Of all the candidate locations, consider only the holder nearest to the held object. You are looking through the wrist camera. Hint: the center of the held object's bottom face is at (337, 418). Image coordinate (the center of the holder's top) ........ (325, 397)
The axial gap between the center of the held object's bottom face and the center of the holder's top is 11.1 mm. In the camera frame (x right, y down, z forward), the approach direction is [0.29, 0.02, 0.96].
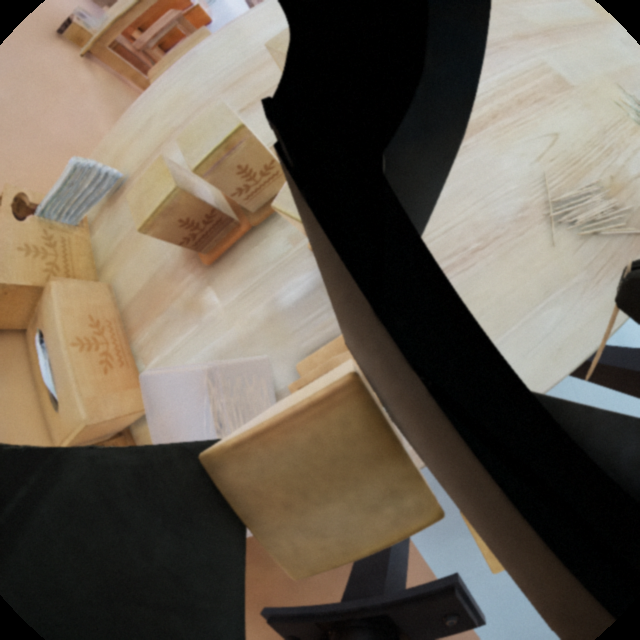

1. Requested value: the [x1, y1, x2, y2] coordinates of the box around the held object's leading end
[276, 357, 398, 474]
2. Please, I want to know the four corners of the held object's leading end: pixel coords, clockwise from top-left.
(276, 402), (351, 357), (398, 431), (322, 474)
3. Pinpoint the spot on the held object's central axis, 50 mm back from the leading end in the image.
(330, 455)
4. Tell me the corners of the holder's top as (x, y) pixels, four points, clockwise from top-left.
(285, 386), (334, 355), (367, 408), (316, 435)
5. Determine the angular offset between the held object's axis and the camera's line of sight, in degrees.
14 degrees
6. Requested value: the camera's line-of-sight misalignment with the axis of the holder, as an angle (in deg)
21 degrees
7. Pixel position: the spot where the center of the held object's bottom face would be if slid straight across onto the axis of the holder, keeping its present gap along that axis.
(318, 402)
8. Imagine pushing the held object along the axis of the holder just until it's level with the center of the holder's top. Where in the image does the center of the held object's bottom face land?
(342, 412)
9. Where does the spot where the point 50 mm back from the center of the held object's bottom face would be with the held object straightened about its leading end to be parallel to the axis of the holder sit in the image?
(299, 464)
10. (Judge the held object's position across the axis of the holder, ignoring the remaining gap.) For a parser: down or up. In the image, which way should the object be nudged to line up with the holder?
up
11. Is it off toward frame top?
No
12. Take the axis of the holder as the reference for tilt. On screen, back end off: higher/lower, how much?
Higher, 5°
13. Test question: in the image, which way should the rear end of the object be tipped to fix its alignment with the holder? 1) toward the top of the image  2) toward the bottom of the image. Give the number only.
2
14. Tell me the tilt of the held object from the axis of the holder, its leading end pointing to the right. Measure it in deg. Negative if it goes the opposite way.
-11
